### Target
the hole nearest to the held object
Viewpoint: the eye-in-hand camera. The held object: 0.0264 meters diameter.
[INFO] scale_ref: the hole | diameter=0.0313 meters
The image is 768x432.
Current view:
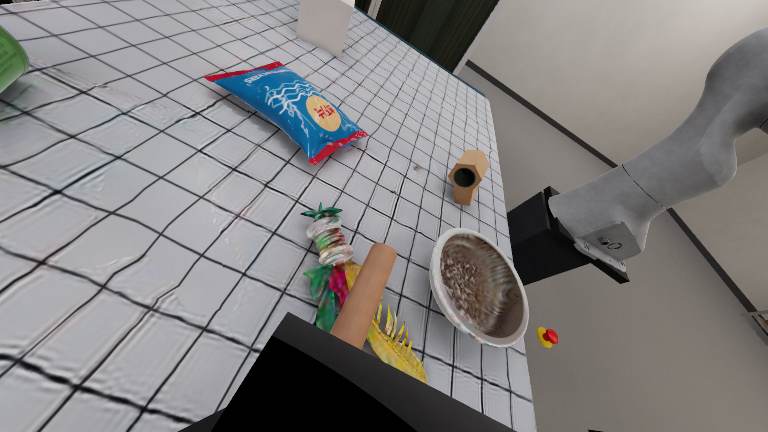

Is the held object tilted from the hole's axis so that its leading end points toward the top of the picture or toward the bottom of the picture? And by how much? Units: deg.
Up, 8 degrees
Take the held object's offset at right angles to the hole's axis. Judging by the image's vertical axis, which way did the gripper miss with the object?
Up
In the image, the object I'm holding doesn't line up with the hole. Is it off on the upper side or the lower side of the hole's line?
upper
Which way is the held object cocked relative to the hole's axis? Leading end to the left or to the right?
Left
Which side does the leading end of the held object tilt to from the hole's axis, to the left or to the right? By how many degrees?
Left, 9 degrees
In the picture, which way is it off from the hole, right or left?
left
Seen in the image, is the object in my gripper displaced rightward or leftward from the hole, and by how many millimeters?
Leftward, 25.8 mm
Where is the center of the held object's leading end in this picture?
(384, 251)
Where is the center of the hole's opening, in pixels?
(464, 177)
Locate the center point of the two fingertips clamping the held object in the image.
(315, 412)
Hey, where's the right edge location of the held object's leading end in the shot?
(397, 254)
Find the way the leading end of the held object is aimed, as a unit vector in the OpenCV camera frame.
[0.34, -0.69, 0.63]
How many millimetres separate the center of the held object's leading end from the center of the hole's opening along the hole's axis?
Unclear at this size: probably 181 to 222 mm. A closer look would settle it.
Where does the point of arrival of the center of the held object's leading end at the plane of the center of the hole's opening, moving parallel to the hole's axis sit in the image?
(450, 163)
